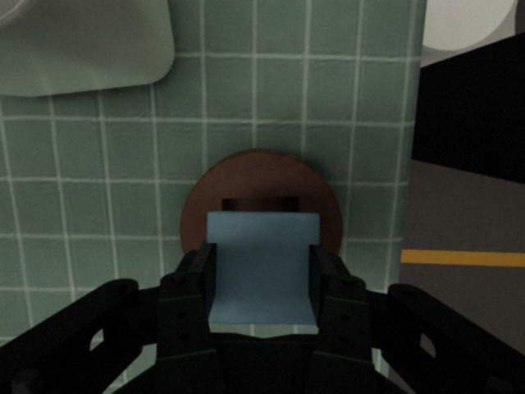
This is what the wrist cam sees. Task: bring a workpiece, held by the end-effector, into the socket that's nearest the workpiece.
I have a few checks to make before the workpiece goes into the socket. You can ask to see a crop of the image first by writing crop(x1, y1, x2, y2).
crop(160, 110, 380, 330)
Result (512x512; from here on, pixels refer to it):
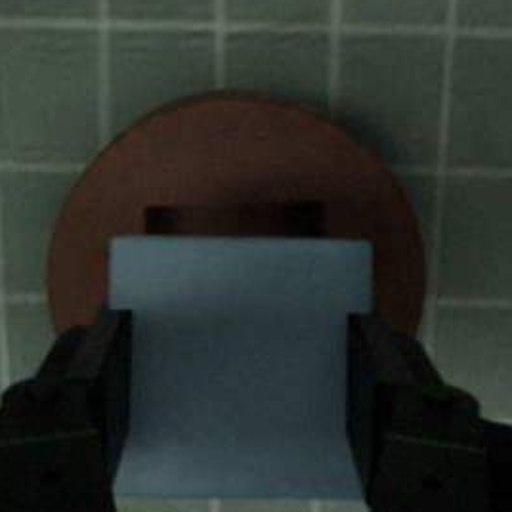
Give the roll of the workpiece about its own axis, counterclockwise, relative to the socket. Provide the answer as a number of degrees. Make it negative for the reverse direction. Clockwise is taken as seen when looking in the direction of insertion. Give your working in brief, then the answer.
Across its leading end, its midline runs from (138, 332) to (335, 335)
Matched to the socket, that would run from (138, 337) to (335, 330)
So it's rolled about 3° clockwise
=> -3
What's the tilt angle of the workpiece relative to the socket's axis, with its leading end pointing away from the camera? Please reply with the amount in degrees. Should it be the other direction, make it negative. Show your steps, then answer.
If it were straight, the workpiece would be seen about 22° from end-on
It's seen about 7° from end-on
Its tail end leans 22 - 7 = 15° closer to the camera, so its leading end points farther from the camera
=> 15
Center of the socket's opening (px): (237, 288)
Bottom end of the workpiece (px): (237, 333)
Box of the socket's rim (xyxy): [143, 200, 325, 371]
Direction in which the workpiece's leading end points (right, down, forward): [-0.01, 0.04, 1.00]
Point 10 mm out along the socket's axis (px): (237, 298)
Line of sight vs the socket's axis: 19 degrees
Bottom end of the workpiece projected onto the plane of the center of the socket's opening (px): (234, 282)
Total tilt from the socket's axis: 15 degrees
